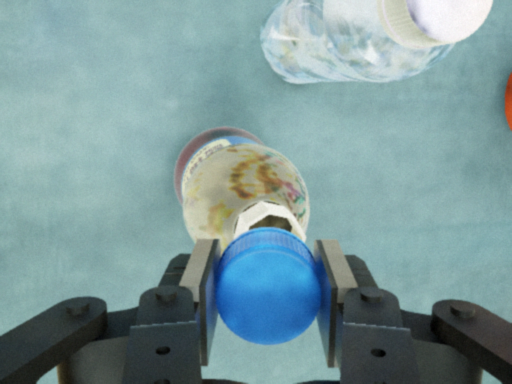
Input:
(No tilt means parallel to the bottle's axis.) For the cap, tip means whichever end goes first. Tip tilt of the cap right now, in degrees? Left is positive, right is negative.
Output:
-11°
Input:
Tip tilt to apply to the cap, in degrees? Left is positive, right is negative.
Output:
+11°
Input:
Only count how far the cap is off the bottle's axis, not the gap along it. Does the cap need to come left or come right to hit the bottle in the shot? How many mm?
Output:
Right, 8.4 mm
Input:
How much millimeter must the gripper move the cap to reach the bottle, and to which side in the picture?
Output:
8.4 mm to the right
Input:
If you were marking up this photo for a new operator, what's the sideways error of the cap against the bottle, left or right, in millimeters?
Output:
Left, 8.4 mm
